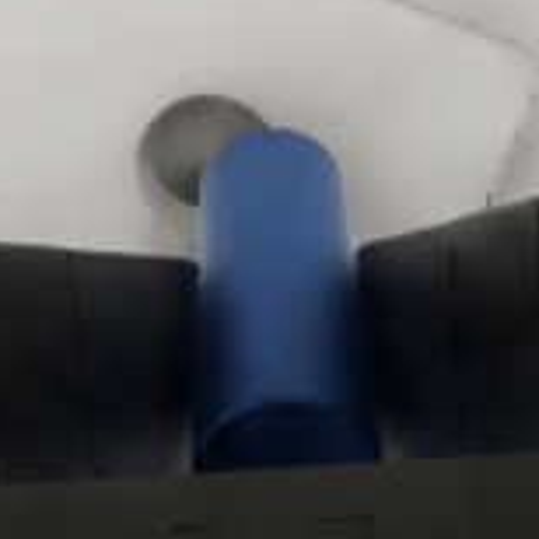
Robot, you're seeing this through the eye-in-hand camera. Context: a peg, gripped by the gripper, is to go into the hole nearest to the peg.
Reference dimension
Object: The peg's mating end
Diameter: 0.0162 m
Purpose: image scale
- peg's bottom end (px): [272, 190]
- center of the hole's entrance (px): [207, 167]
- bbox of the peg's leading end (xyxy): [200, 126, 343, 251]
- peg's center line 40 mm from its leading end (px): [277, 401]
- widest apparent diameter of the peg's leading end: 143 px
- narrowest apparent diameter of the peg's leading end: 125 px

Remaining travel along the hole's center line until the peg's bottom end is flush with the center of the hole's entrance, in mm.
Can't tell exactly from nearly end-on: about 0 to 10 mm. A side view would help.
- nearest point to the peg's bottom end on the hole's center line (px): [205, 176]
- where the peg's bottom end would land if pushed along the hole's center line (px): [272, 180]
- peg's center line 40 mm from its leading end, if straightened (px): [266, 294]

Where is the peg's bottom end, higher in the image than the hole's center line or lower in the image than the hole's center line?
lower

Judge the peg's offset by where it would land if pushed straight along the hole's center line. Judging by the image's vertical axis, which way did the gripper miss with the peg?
Down

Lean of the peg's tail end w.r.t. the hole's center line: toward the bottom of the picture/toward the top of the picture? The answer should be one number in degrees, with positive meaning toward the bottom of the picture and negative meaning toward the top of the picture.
15

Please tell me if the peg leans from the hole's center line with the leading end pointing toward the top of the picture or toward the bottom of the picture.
up

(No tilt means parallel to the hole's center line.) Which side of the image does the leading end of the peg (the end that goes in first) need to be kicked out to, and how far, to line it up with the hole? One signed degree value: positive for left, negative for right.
-2°

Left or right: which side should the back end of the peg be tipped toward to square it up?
Left
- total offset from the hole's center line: 7.6 mm
